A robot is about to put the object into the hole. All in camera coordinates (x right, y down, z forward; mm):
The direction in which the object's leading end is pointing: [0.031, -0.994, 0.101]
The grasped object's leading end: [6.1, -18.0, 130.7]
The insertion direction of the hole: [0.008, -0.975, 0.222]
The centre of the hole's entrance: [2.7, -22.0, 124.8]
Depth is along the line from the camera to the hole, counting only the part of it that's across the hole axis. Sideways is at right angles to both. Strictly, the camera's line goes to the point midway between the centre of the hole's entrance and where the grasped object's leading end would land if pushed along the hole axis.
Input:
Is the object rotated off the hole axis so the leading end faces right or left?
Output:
right
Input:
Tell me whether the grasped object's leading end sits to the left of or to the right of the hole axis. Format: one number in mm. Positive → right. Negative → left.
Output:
3.2
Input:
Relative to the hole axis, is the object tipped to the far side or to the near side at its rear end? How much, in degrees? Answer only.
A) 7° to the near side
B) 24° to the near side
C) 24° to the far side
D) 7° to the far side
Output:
D
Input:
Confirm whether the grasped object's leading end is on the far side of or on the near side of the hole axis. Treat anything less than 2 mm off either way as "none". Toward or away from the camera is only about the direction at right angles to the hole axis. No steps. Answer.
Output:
far side
